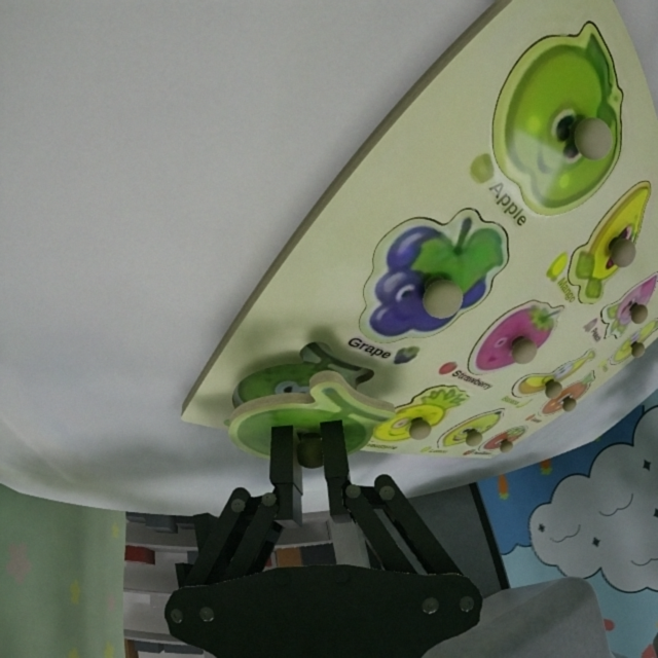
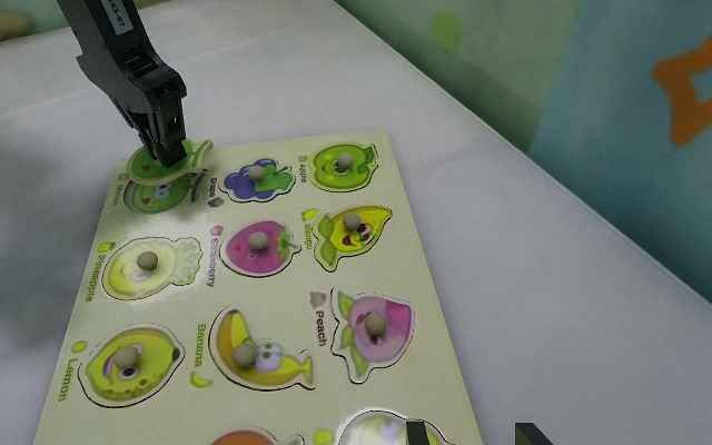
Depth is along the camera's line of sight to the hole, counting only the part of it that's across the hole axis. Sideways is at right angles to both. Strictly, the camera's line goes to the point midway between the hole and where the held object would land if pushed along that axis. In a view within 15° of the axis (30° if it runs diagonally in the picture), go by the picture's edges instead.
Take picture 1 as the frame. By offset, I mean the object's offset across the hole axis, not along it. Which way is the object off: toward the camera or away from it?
Toward the camera, 11.8 mm.
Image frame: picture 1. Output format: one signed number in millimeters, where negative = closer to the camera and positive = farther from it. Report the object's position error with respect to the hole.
-11.8
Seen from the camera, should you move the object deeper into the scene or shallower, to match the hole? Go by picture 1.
Deeper
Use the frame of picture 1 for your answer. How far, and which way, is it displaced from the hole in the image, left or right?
1.0 mm right
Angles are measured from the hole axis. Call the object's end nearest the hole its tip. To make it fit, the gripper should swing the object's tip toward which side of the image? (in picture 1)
Left
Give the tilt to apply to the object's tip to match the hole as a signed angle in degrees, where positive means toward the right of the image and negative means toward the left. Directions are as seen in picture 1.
-5°
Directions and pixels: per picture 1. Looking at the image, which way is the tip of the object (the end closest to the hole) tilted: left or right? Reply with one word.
right
